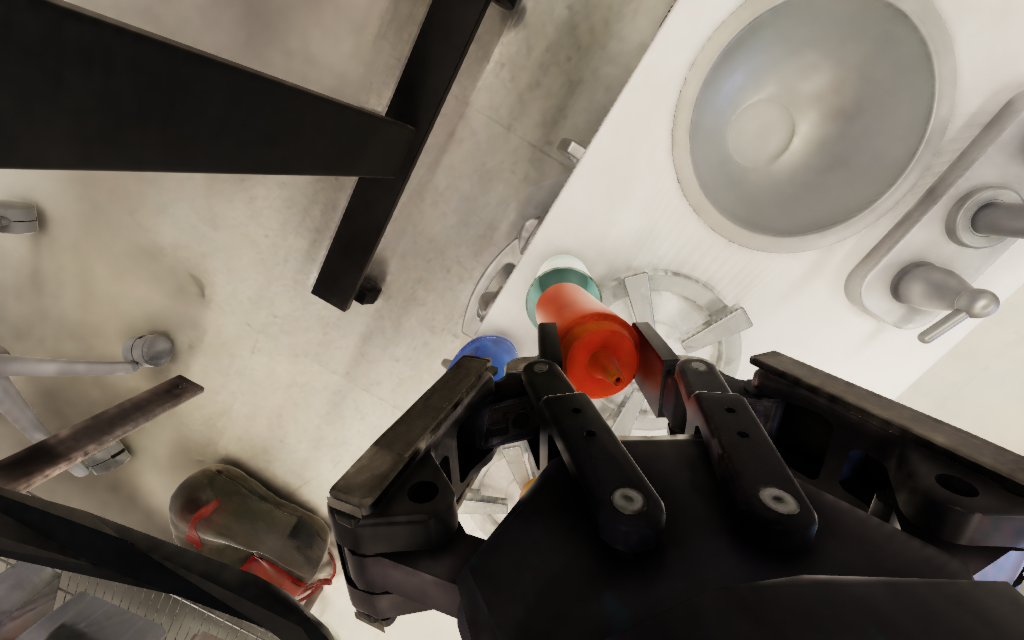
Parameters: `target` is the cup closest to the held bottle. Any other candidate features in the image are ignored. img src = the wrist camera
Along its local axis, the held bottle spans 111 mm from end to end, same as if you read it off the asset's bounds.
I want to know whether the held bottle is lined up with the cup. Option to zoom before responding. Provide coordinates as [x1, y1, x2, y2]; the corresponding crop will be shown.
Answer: [430, 180, 700, 450]
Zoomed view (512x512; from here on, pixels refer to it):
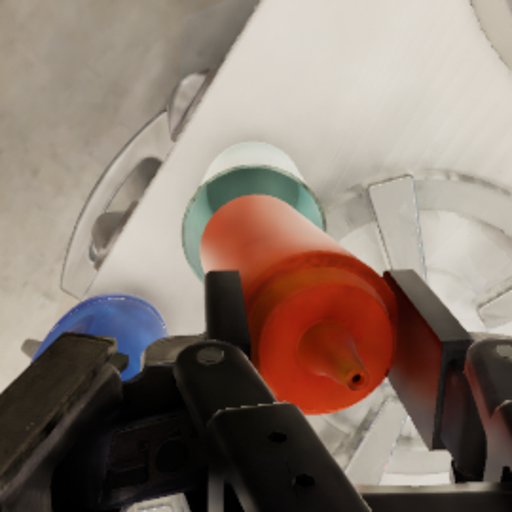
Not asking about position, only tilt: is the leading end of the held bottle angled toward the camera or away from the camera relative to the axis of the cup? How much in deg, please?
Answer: 4.8° away
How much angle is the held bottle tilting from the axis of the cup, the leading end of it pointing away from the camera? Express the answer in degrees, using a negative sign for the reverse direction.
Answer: 4.8
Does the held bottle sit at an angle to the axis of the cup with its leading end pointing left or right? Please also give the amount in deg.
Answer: 8.5° left
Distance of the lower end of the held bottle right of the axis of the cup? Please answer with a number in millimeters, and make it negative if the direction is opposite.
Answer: 0
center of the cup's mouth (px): [253, 236]
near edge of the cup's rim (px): [251, 167]
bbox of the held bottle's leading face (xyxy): [199, 194, 309, 301]
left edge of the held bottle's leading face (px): [199, 251]
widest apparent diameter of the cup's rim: 139 px
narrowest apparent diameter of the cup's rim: 131 px
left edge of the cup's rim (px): [184, 238]
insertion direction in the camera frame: [0.11, -0.32, 0.94]
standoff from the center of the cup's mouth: 12 mm
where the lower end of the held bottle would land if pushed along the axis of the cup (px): [254, 237]
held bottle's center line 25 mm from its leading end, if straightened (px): [255, 275]
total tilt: 9.7°
